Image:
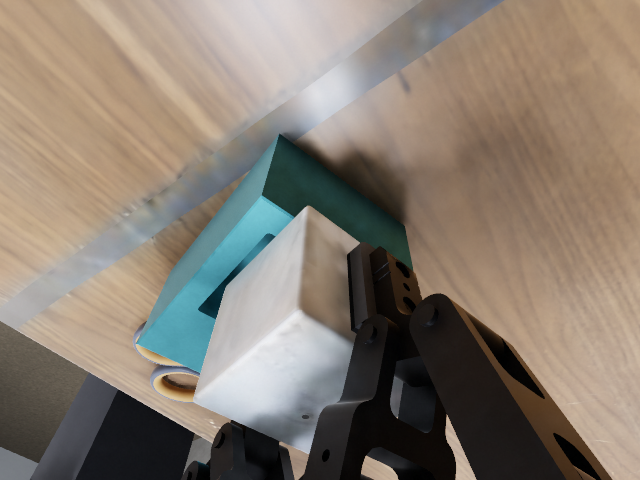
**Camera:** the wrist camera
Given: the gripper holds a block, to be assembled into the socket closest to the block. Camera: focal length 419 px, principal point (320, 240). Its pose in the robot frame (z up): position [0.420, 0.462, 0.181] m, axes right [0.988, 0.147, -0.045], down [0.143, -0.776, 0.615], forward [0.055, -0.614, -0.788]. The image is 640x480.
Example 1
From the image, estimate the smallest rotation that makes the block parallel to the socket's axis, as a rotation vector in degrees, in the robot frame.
[2, -1, 0]
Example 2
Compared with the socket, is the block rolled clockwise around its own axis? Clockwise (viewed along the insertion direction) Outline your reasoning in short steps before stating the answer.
Across its leading end, its midline runs from (263, 247) to (363, 313)
Matched to the socket, that would run from (261, 249) to (365, 312)
So it's rolled about 2° clockwise
Final answer: yes
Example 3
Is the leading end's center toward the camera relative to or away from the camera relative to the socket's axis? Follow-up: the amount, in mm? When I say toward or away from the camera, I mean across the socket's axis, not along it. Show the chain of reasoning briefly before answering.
Leading end at (316, 282), socket at (285, 305)
Gap along the axis ≈ 2.6 mm
Pushed straight in, it lands at (316, 278)
Its miss has a component of 30.8 px toward the camera
Scale that way ≈ 1.66 px/mm
Offset = 30.8 / 1.66 = 18.6 mm
Final answer: 18.6 mm toward
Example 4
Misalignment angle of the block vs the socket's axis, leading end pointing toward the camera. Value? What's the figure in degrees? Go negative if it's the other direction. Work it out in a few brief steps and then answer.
Leading end at (316, 282)
50 mm back along its center line: (312, 390)
If it were straight, that would be at (308, 393)
The difference has a component of 2.8 px toward the camera
At about 1.81 px/mm, that's 2.8 / 1.81 = 1.5 mm
Its back end leans asin(1.5 / 50) = 2° that way, so its leading end points away from the camera
Final answer: -2
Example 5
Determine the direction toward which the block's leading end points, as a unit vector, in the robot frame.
[-0.02, -0.03, -1.00]
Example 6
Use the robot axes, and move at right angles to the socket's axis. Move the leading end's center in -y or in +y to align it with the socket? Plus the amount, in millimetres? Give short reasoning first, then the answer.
Move right ≈ -11.9 mm, along [1.00, 0.04, 0.00]
Move away from the camera ≈ 18.6 mm, along [0.04, -1.00, 0.00]
y: -11.9 × 0.04 + 18.6 × -1.0 = -19.1 mm
Final answer: 19.1 mm -y
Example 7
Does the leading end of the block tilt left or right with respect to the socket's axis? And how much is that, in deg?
1° left
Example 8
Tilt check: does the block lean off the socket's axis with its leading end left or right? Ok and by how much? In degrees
1° left
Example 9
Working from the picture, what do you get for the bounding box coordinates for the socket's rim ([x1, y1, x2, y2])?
[196, 231, 378, 362]
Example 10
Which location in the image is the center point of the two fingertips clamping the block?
(319, 311)
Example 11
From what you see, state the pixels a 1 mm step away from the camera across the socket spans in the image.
1.6
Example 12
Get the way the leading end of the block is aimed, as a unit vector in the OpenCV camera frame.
[0.02, -0.59, 0.81]
